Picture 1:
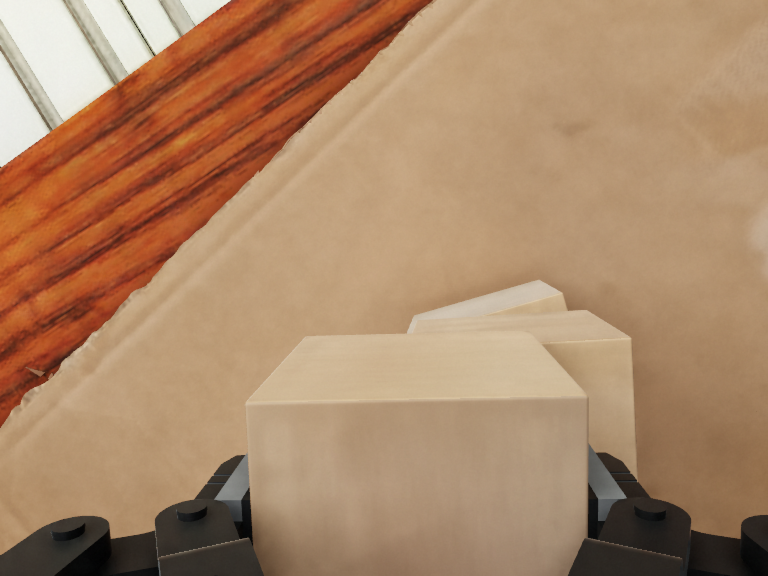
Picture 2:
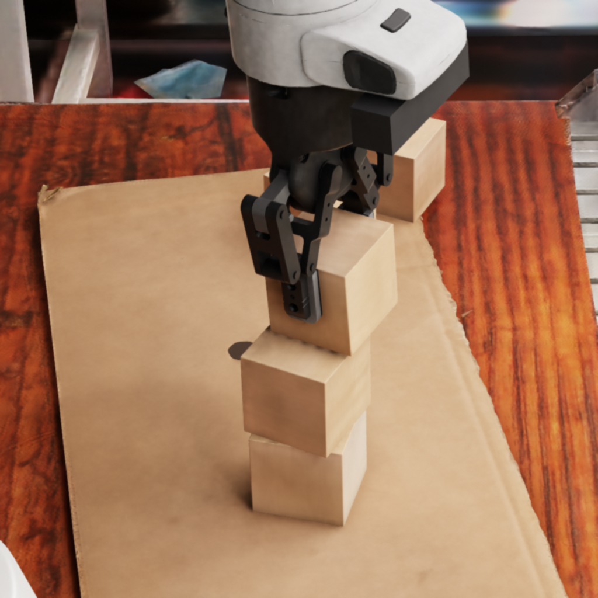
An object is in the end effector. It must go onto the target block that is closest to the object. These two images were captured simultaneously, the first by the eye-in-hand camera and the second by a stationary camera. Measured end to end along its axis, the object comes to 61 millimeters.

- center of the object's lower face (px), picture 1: [419, 438]
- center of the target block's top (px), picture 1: [522, 450]
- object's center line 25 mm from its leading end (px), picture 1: [419, 475]
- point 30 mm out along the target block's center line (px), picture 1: [536, 495]
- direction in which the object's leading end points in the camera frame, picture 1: [0.05, -0.12, 0.99]
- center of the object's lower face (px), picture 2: [334, 316]
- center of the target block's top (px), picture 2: [305, 343]
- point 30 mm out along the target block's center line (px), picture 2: [304, 303]
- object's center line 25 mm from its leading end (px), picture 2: [331, 284]
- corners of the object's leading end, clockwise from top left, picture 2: [318, 278], [398, 302], [351, 357], [270, 331]
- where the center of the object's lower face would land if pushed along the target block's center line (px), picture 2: [334, 321]
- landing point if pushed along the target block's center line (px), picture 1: [419, 434]
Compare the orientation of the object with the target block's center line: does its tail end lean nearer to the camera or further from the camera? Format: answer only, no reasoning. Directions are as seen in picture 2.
nearer
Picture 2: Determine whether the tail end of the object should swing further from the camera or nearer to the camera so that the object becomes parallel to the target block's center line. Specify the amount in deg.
2° further
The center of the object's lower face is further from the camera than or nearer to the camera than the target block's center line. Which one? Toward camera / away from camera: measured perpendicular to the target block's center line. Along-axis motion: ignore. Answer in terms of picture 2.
further
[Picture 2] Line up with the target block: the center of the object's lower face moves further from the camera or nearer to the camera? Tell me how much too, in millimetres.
21.3 mm nearer
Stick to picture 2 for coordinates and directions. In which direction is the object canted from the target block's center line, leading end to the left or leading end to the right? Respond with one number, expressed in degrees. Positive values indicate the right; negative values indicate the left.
3
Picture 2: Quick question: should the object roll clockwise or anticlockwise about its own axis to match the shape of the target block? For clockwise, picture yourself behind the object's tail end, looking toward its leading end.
anticlockwise
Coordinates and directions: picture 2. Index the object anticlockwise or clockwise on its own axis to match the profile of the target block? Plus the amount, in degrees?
2° anticlockwise
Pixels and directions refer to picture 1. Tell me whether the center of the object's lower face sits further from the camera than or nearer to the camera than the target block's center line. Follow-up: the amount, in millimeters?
5.9 mm nearer
